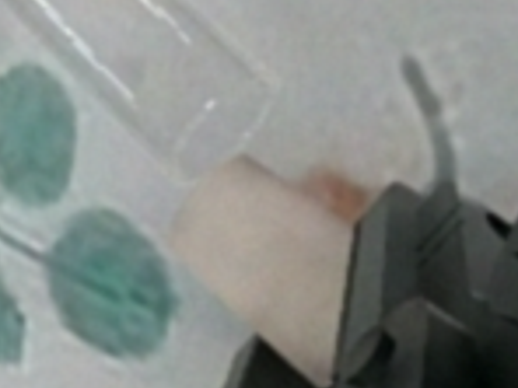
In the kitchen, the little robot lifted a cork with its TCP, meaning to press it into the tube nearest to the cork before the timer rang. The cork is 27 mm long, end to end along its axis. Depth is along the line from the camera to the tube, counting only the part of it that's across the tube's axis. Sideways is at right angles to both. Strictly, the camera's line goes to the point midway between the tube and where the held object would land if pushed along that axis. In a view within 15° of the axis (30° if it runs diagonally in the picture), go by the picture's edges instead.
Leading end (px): [207, 201]
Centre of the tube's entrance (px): [226, 131]
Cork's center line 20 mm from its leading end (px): [328, 296]
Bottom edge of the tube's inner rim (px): [180, 178]
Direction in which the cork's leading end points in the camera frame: [-0.77, -0.53, 0.36]
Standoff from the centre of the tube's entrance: 4.6 mm
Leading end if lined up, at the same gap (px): [251, 154]
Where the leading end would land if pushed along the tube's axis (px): [183, 177]

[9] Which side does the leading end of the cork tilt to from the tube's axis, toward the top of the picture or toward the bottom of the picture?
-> Down

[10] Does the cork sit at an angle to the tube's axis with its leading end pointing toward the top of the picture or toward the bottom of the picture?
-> Down
